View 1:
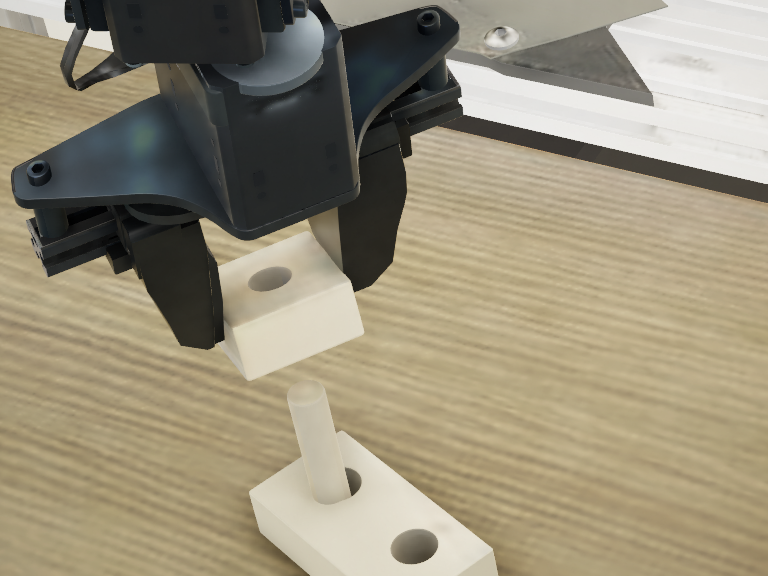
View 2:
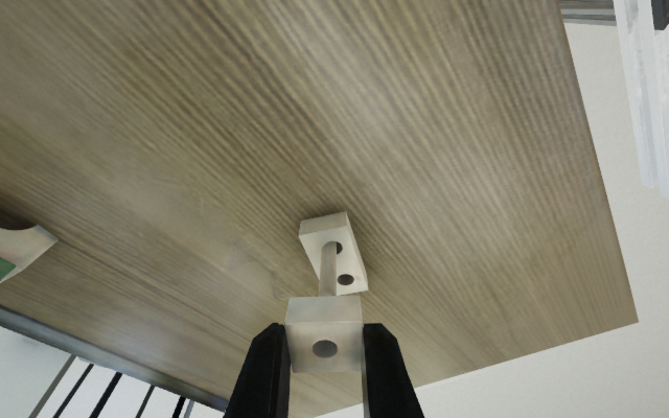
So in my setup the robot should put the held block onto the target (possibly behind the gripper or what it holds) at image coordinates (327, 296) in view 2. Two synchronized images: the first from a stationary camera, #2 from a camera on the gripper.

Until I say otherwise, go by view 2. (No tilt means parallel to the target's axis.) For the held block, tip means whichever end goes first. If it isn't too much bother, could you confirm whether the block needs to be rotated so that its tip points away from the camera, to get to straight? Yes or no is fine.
No

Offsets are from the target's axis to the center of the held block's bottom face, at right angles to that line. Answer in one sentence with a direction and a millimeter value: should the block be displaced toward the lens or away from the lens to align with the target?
It should be displaced 4.0 mm away from the lens.
